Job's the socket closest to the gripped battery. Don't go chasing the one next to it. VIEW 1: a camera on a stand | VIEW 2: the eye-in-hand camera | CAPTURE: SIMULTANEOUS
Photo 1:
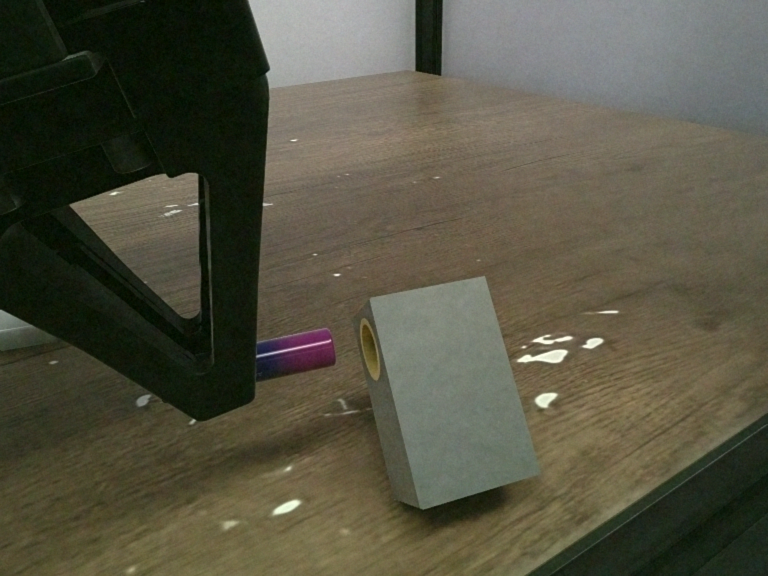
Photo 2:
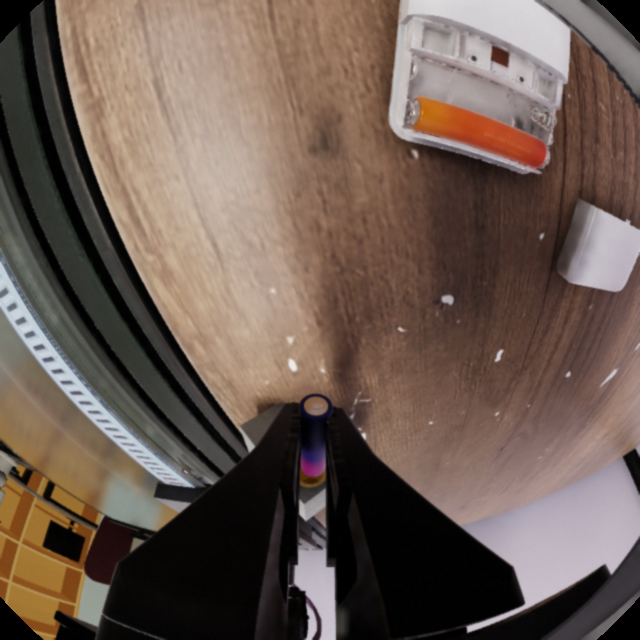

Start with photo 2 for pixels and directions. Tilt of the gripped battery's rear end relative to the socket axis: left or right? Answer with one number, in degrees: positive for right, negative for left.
1

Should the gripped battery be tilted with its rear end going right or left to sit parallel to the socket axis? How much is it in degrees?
Left, 1°

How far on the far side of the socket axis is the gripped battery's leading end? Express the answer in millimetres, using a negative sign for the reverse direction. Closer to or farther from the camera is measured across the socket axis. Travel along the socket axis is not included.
-2.3

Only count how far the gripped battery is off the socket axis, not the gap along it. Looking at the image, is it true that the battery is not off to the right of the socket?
No

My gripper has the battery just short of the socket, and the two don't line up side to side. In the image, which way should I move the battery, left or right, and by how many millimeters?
Left, 1.5 mm

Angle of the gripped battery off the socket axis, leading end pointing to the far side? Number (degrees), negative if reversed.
-1

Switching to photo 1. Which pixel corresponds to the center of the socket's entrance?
(369,349)

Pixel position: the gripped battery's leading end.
(332,346)

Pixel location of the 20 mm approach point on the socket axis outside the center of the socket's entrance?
(295,365)

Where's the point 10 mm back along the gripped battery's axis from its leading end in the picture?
(295,354)

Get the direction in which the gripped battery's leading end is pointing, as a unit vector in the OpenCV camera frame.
[0.95, -0.18, 0.25]

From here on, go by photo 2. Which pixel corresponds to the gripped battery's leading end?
(313,466)

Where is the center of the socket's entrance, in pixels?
(309,470)

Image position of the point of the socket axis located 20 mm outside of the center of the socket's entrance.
(309,450)

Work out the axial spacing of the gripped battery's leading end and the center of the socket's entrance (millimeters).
9.7 mm

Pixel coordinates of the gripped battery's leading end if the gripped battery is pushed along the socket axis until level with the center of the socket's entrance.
(313,474)

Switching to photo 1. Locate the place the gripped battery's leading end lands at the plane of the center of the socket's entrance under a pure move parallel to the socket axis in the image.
(367,339)
